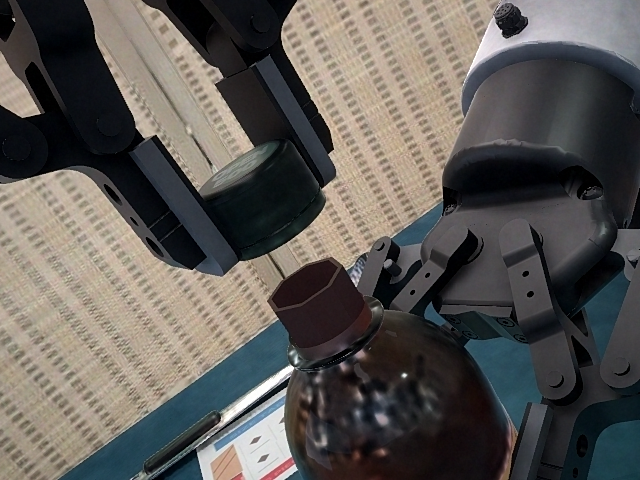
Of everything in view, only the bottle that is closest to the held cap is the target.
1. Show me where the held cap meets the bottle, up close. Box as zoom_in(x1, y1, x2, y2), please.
zoom_in(180, 120, 450, 390)
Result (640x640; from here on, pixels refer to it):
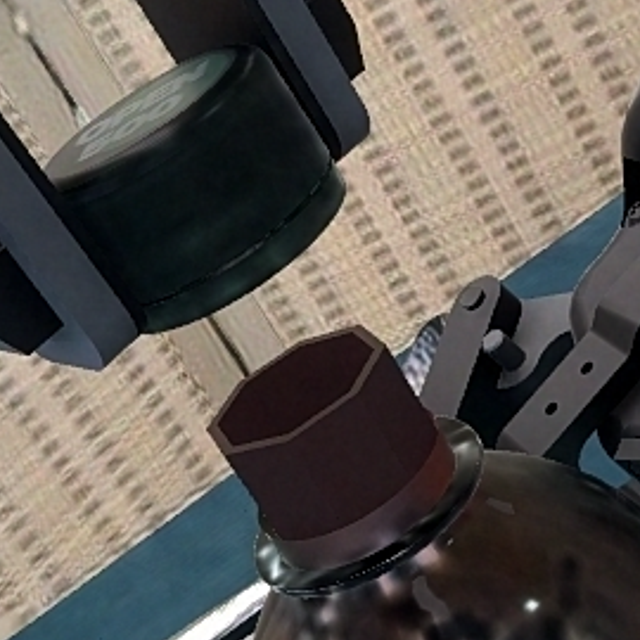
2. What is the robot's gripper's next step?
Move the held cap 2.6 mm to the left and 4.6 mm further from the camera. Then slide it straight on.
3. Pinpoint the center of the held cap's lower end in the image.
[234, 252]
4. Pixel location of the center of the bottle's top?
[294, 387]
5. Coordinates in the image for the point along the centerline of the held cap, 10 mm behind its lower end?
[185, 179]
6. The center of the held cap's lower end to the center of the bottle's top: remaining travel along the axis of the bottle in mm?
19.8 mm
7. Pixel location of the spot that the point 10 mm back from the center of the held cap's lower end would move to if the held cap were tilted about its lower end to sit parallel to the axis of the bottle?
[187, 178]
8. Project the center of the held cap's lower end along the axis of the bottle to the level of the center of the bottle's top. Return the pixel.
[320, 389]
